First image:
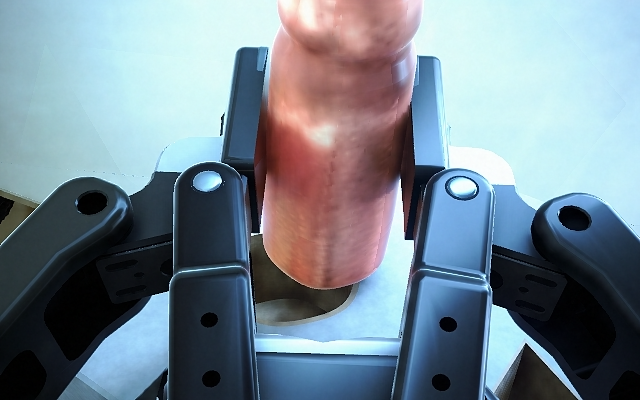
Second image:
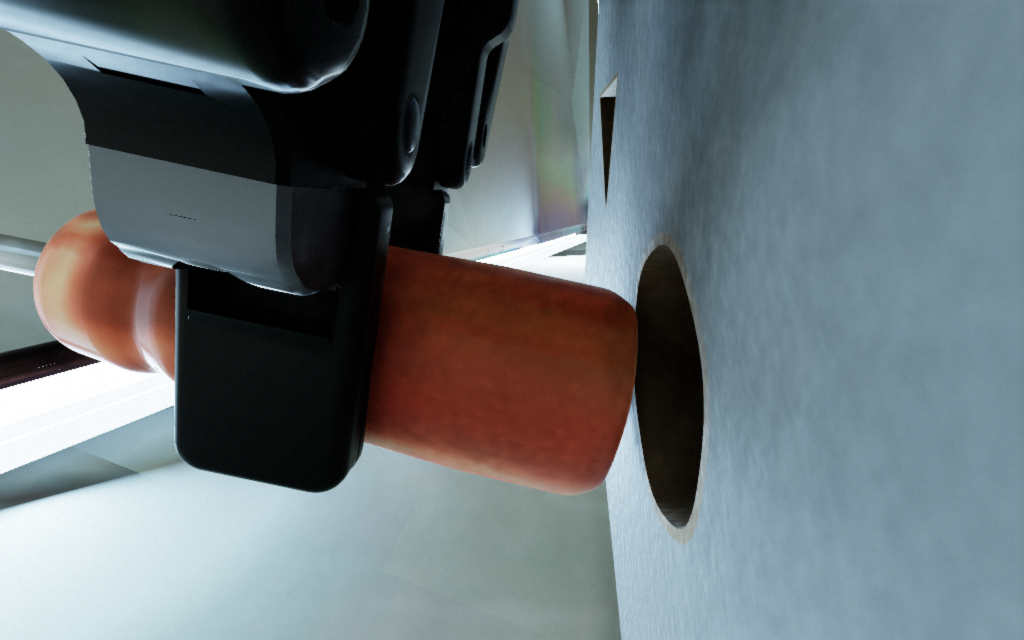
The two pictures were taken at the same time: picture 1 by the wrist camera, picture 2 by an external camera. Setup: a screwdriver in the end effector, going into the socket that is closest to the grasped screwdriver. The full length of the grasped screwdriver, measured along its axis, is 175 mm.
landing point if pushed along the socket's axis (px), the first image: [324, 258]
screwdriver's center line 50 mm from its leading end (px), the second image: [311, 326]
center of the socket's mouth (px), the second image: [658, 380]
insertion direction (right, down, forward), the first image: [-0.05, 0.82, 0.58]
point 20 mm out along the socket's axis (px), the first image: [287, 210]
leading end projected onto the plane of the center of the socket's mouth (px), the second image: [642, 394]
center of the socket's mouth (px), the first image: [286, 272]
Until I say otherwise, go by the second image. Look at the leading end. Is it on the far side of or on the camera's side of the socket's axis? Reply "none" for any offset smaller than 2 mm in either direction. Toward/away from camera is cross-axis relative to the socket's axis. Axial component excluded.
far side
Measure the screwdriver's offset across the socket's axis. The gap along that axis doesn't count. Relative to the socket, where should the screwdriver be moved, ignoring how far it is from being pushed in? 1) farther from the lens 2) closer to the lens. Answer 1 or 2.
2
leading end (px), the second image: [612, 394]
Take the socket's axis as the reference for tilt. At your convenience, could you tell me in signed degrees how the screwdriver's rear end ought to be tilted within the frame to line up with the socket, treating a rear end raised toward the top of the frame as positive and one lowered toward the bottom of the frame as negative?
-13.5°
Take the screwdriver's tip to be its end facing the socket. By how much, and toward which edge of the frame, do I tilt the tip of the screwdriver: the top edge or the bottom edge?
13.5° toward the top edge
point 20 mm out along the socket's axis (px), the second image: [510, 382]
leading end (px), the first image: [325, 244]
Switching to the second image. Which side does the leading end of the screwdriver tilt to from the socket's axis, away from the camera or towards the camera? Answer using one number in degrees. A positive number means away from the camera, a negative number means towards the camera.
5.0
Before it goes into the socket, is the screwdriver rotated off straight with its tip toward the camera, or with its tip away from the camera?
It's rotated with its tip away from the camera.
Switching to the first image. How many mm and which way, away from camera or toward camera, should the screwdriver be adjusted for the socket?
6.4 mm toward the camera.
